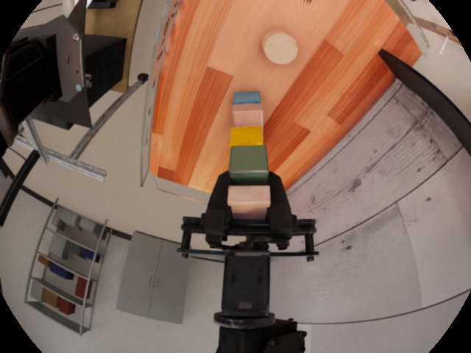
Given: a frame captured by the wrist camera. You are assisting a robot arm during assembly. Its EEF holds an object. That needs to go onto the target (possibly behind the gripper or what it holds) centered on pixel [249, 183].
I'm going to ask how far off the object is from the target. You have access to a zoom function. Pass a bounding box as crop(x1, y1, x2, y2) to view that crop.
crop(200, 150, 300, 250)
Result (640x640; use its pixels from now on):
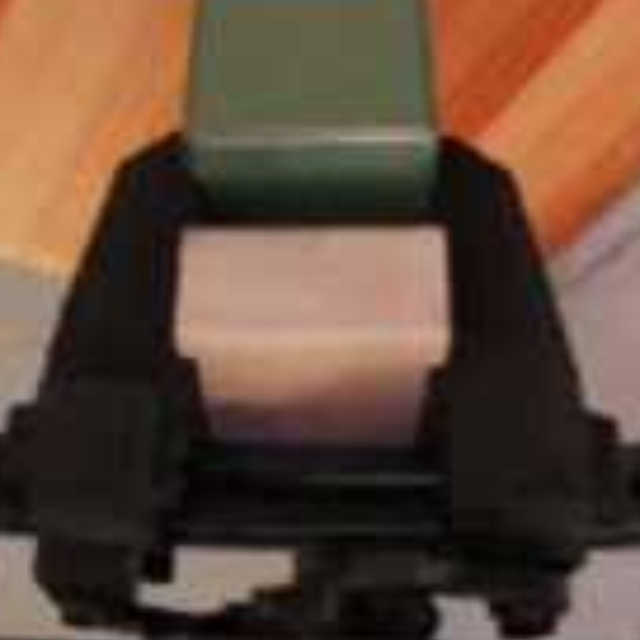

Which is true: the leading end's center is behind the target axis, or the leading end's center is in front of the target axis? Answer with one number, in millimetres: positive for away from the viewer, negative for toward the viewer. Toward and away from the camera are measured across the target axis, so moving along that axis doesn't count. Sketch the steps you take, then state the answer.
Leading end at (315,291), target at (314,213)
Gap along the axis ≈ 8.5 mm
Pushed straight on, it lands at (316,235)
Its miss has a component of 22.0 px away from the viewer
Scale that way ≈ 4.69 px/mm
Offset = 22.0 / 4.69 = 4.7 mm
Final answer: +4.7

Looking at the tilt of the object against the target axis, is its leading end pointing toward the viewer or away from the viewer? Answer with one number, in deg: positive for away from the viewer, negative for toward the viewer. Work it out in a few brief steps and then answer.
Leading end at (315,291)
10 mm back along its center line: (314,363)
If it were straight, that would be at (314,362)
The difference has a component of 1.0 px away from the viewer
At about 4.11 px/mm, that's 1.0 / 4.11 = 0.2 mm
Its tail end leans asin(0.2 / 10) = 1° that way, so its leading end points toward the viewer
Final answer: -1
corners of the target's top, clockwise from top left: (178,138), (441,133), (430,276), (207,279)
